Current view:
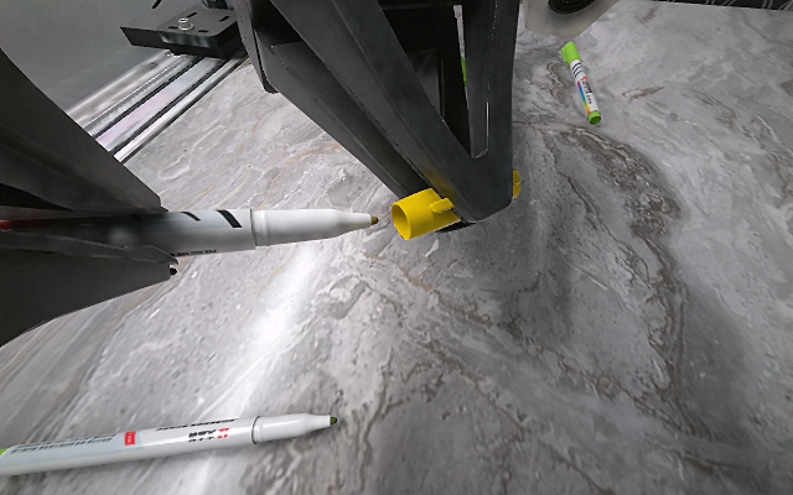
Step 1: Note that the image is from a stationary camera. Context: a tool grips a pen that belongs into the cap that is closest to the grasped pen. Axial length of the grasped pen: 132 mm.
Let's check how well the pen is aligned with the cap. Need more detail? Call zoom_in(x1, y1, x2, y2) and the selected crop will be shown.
zoom_in(260, 120, 450, 310)
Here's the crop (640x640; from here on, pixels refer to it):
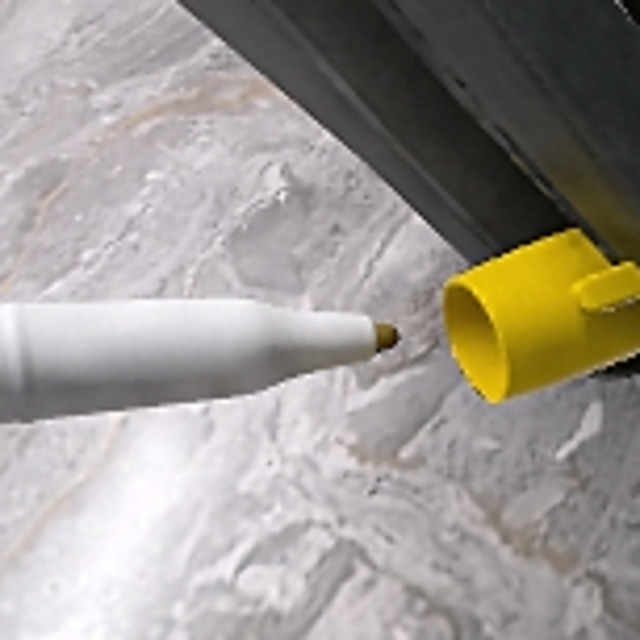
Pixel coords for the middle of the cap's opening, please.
(473, 342)
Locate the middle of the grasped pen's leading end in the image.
(399, 335)
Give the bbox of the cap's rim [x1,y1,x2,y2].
[444, 286, 504, 396]
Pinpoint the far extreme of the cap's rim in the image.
(453, 348)
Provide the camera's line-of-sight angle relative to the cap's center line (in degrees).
68°
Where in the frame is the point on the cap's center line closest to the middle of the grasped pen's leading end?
(433, 357)
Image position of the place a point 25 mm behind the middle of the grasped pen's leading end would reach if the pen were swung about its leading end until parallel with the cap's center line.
(109, 443)
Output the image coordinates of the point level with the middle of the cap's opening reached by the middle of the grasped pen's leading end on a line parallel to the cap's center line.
(437, 322)
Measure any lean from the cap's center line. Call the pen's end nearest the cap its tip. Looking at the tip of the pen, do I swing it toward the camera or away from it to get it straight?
Toward
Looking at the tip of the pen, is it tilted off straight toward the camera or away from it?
Away
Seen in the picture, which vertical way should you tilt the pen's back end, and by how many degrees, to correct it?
Down, 15°
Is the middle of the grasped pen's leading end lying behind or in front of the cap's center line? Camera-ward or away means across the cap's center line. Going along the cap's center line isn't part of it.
behind
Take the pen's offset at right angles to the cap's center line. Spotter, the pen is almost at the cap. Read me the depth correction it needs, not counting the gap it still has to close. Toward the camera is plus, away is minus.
+6 mm
